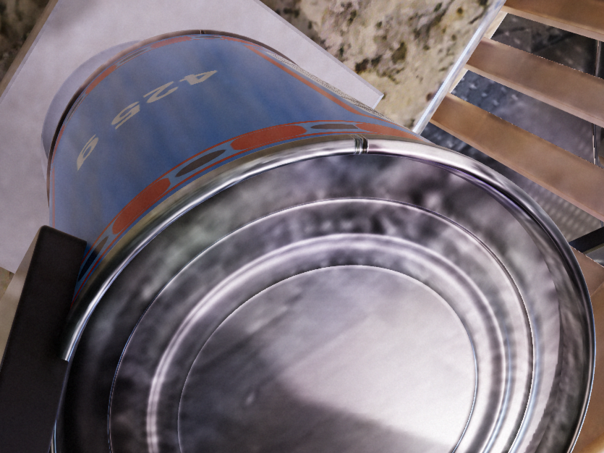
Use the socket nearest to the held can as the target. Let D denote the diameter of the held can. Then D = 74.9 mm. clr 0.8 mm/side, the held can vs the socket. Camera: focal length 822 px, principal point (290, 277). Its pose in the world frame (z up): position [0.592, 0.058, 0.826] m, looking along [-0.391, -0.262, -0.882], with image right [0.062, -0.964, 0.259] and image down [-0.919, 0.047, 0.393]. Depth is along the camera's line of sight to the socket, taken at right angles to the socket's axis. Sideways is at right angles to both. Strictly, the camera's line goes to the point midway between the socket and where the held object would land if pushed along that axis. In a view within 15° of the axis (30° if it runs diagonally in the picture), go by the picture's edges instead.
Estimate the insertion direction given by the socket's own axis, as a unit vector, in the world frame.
[0.00, 0.00, -1.00]

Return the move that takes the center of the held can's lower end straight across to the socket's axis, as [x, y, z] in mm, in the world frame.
[-13.7, 2.1, 0.0]

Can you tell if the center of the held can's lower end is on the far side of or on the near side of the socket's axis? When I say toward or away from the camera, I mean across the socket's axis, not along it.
Near side

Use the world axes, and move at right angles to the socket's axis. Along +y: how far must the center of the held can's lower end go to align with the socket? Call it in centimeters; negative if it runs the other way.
0.21

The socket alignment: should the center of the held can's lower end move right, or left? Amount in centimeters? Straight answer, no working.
0.79 cm left

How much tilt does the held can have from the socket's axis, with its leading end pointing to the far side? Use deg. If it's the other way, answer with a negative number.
1

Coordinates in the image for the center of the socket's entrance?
(156, 154)

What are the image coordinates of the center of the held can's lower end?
(202, 184)

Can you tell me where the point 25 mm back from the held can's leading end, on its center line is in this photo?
(220, 215)

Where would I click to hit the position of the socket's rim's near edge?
(104, 50)

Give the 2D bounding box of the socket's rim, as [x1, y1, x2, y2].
[40, 39, 265, 257]

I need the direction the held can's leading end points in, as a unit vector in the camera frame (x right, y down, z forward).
[-0.26, -0.38, 0.89]

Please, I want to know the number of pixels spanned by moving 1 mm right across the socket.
2.9

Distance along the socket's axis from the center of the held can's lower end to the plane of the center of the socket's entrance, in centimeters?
8.05 cm

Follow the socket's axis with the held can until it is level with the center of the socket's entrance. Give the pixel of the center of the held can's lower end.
(163, 114)

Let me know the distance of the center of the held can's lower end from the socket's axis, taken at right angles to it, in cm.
1.39

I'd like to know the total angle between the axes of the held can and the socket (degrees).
1
